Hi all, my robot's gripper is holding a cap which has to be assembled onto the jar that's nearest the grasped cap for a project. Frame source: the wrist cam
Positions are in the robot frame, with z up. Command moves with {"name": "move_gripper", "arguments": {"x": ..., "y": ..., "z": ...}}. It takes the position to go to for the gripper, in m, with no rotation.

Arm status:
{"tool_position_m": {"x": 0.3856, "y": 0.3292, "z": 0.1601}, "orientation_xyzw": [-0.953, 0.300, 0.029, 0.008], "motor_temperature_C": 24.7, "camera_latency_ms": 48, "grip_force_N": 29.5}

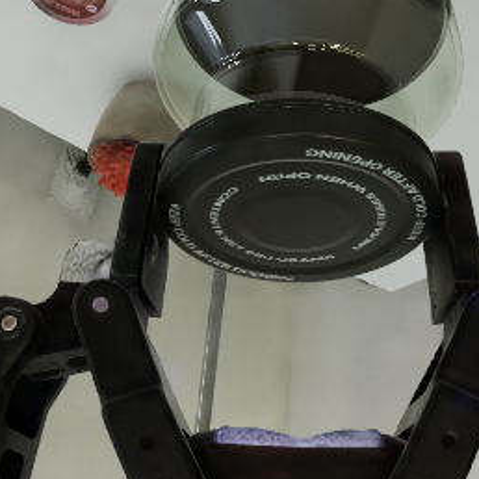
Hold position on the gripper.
{"name": "move_gripper", "arguments": {"x": 0.3856, "y": 0.3292, "z": 0.1601}}
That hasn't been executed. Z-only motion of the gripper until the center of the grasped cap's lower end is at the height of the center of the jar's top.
{"name": "move_gripper", "arguments": {"x": 0.3856, "y": 0.3292, "z": 0.1510}}
